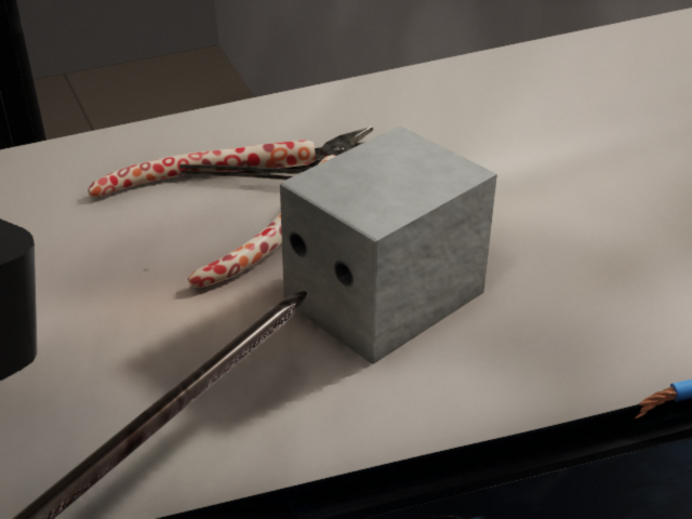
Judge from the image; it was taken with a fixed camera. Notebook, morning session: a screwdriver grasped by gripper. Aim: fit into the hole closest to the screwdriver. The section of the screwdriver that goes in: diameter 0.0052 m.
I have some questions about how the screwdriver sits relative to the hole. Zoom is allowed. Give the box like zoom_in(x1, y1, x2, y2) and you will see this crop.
zoom_in(210, 180, 390, 360)
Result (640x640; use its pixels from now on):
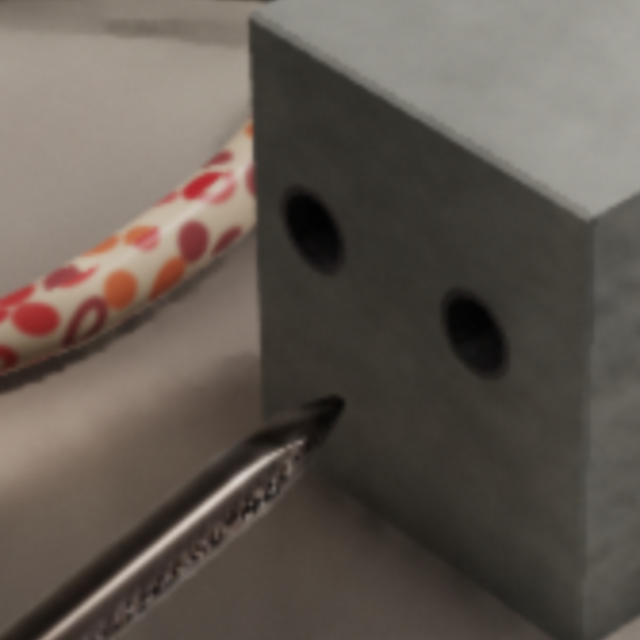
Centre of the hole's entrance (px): [474, 334]
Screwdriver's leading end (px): [338, 402]
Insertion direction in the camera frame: [0.73, -0.40, 0.56]
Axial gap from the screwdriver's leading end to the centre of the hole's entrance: 12.7 mm
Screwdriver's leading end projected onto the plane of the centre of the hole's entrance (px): [465, 330]
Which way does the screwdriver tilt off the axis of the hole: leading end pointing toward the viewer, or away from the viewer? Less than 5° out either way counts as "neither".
Away
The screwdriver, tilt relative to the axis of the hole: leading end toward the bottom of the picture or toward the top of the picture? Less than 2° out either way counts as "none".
Up
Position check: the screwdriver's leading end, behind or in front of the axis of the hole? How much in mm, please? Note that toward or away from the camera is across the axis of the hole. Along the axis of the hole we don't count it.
Behind, 0.8 mm
